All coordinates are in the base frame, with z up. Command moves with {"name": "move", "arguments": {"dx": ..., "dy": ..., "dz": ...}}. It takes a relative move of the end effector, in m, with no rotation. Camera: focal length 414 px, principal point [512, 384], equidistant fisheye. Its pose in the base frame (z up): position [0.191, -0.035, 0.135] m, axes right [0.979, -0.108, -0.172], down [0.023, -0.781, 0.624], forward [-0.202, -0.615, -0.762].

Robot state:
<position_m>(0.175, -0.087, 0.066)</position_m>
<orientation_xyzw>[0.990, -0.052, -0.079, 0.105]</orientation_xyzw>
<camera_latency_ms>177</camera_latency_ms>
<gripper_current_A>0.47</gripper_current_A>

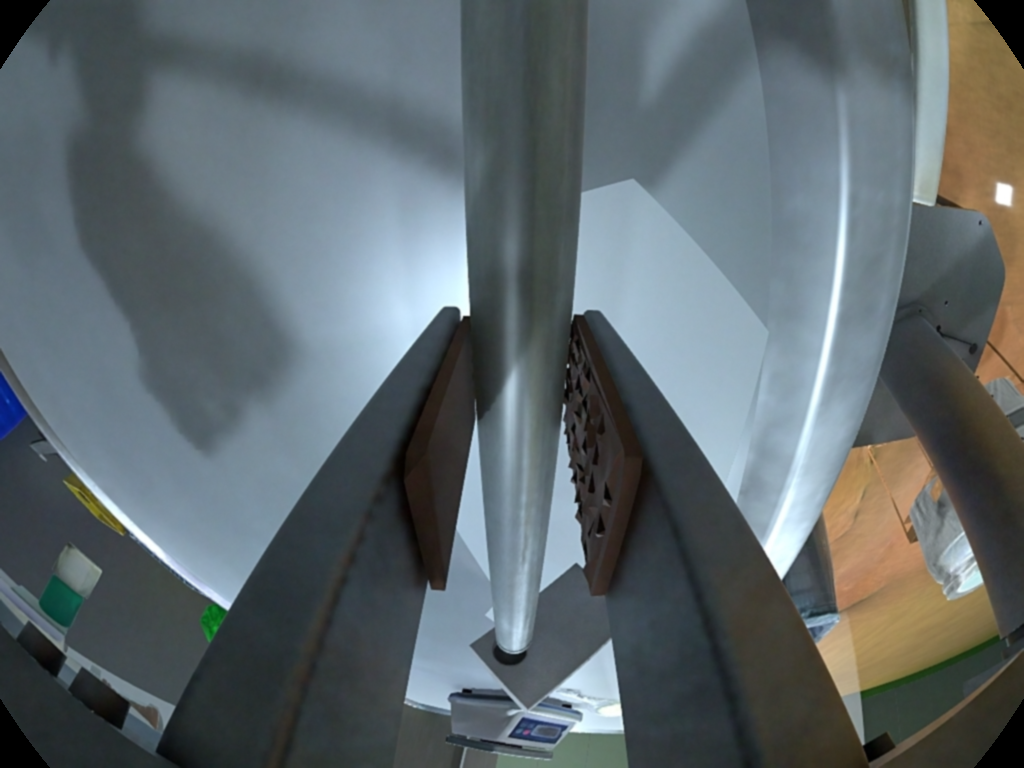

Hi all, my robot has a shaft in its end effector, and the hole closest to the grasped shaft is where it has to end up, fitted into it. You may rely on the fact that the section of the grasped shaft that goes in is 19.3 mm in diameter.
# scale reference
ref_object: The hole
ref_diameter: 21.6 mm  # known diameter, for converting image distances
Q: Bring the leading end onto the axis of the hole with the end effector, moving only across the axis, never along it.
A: {"name": "move", "arguments": {"dx": -0.003, "dy": 0.000, "dz": -0.001}}
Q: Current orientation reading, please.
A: [0.990, -0.052, -0.079, 0.105]
